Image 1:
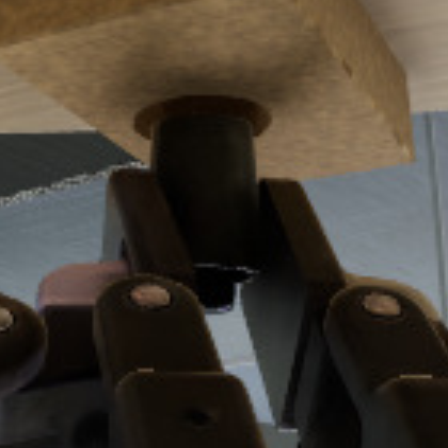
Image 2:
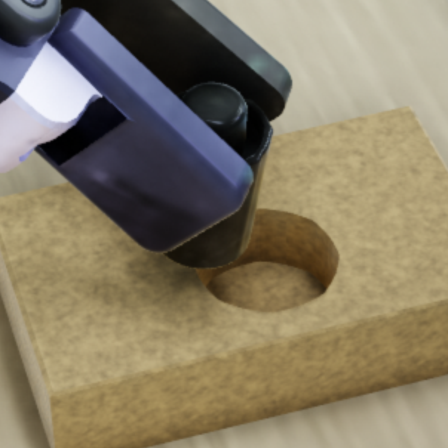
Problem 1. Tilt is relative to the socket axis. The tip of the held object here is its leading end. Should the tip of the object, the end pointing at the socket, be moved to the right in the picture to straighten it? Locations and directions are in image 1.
No
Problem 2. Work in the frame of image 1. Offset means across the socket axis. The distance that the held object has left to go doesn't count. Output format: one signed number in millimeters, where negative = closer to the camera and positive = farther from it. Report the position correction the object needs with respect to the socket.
10.3
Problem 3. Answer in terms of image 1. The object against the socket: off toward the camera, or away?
toward the camera
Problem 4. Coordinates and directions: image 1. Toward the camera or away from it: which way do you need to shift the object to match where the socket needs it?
Away
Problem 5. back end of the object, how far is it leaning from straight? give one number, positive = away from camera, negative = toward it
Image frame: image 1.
+5.1°
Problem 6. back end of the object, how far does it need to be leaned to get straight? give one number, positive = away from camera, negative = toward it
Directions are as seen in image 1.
-5.1°
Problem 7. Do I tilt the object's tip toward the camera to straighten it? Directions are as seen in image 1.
No.
